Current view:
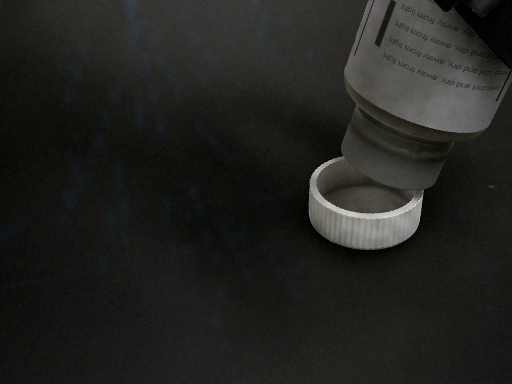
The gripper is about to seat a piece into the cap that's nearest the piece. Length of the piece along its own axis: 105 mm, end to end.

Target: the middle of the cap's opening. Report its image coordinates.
(366, 183)
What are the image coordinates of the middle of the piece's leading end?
(388, 161)
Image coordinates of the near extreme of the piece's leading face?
(388, 185)
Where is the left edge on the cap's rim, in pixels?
(316, 179)
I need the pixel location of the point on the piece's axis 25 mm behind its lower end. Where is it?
(415, 97)
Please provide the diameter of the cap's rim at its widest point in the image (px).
101
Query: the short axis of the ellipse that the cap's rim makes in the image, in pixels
56
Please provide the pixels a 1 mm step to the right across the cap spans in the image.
2.9
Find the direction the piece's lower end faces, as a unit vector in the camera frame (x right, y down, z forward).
[-0.25, 0.81, 0.53]
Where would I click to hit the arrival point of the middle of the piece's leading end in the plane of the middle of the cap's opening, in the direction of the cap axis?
(386, 179)
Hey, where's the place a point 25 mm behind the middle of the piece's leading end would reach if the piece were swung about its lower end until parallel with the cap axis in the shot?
(394, 96)
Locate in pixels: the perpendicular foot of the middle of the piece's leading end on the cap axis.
(367, 165)
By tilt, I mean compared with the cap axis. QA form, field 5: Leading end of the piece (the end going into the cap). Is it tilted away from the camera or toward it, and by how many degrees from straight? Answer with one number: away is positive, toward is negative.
-5°
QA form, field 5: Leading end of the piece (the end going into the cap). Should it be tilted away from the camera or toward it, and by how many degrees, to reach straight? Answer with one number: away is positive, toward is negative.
5°
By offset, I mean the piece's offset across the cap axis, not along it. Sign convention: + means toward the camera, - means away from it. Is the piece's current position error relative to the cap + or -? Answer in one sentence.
The error is -.
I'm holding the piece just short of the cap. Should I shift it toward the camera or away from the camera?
I should shift it toward the camera.
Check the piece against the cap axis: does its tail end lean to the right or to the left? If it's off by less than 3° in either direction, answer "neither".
right
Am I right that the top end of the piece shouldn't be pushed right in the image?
Yes
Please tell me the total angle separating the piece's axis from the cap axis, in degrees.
16
